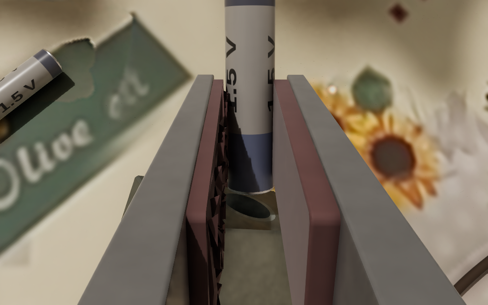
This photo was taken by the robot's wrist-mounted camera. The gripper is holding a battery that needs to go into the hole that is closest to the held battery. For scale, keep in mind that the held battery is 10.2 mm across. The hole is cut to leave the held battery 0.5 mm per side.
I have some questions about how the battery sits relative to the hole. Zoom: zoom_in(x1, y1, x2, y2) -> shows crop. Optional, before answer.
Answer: zoom_in(160, 10, 420, 270)
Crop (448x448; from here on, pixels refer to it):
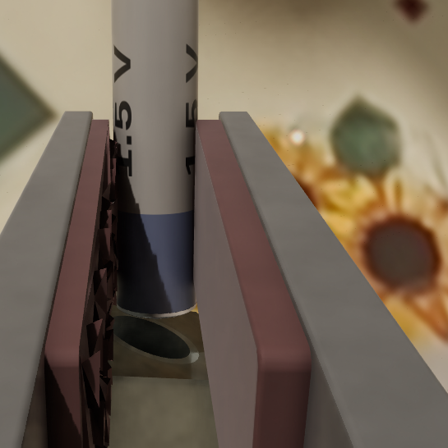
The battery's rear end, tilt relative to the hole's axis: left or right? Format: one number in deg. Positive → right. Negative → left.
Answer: -21
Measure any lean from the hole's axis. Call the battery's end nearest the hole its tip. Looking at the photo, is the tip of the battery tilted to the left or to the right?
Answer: To the right.
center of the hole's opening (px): [149, 336]
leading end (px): [156, 315]
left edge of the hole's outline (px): [108, 320]
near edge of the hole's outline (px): [143, 351]
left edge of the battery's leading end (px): [116, 313]
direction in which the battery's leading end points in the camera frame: [0.01, 0.97, 0.24]
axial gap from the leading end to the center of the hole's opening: 3.2 mm
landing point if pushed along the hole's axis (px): [147, 336]
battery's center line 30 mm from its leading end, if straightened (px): [245, 91]
